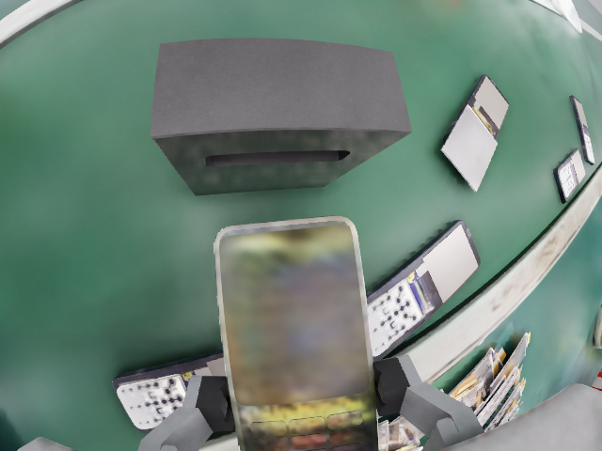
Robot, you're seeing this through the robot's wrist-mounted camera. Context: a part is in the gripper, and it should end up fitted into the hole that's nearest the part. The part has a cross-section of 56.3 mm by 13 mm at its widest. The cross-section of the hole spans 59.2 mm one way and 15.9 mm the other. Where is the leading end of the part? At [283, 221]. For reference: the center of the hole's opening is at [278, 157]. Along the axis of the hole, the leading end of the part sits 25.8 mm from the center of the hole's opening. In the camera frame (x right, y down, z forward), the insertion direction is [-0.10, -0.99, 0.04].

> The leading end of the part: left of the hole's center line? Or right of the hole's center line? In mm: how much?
Left, 0.4 mm
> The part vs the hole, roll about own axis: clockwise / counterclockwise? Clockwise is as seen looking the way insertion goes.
Counterclockwise
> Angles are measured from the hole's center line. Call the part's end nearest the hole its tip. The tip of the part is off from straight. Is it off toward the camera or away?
away
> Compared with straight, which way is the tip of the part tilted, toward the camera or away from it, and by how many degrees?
Away from the camera, 11°
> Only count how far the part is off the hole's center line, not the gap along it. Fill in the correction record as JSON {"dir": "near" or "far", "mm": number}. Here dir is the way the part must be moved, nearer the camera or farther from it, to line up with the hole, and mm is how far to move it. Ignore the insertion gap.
{"dir": "near", "mm": 2.5}
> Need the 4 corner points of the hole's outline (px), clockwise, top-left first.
[202, 156], [354, 150], [340, 161], [206, 167]
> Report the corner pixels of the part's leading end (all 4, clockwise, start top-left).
[219, 224], [347, 212], [342, 219], [225, 231]
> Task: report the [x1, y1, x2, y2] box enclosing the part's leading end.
[219, 212, 347, 231]
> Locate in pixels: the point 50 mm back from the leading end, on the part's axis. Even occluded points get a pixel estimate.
[297, 348]
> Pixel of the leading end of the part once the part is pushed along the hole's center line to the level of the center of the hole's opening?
[277, 159]
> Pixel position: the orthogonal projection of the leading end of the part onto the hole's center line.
[284, 221]
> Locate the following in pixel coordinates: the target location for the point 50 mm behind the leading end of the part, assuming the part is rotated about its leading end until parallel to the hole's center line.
[296, 342]
